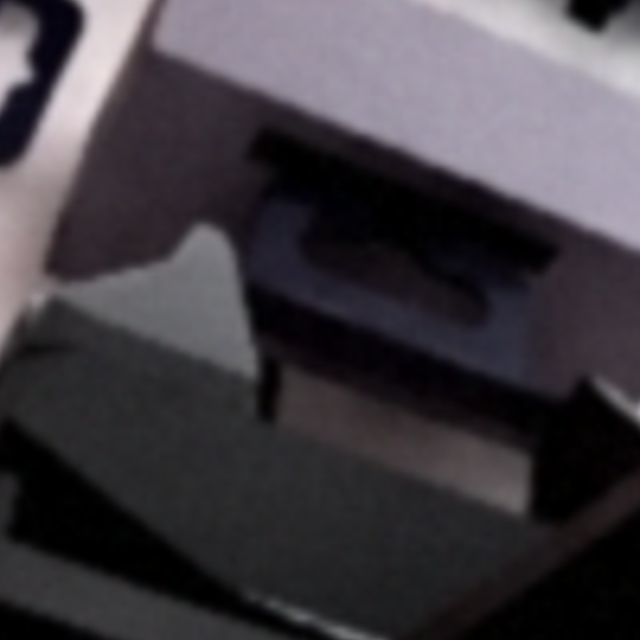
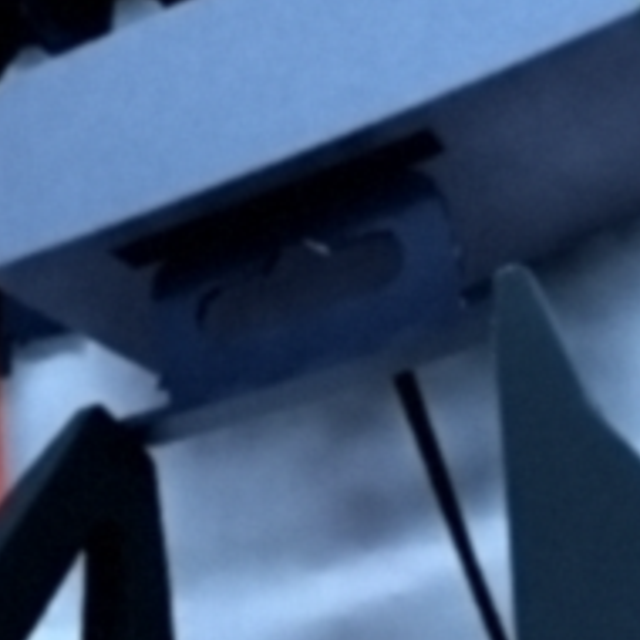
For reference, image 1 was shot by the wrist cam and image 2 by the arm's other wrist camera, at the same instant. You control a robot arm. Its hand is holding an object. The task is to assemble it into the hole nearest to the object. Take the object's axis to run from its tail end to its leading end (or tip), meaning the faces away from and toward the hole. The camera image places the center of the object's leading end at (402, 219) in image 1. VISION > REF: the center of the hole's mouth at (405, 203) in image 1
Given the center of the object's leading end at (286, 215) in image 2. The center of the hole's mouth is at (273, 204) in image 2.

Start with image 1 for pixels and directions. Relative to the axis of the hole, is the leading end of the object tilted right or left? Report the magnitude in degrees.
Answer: 0°
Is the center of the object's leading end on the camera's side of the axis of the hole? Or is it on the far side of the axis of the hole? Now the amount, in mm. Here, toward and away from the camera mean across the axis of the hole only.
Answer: far side, 2.3 mm
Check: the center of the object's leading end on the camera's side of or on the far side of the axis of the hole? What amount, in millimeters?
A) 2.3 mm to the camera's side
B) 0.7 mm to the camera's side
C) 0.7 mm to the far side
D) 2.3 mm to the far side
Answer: D
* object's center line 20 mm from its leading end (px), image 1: (383, 331)
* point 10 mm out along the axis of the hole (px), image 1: (396, 258)
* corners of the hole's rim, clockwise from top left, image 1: (262, 125), (563, 249), (539, 275), (244, 156)
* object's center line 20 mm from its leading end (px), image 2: (312, 354)
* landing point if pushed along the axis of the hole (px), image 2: (285, 209)
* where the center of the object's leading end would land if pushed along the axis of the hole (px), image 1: (403, 213)
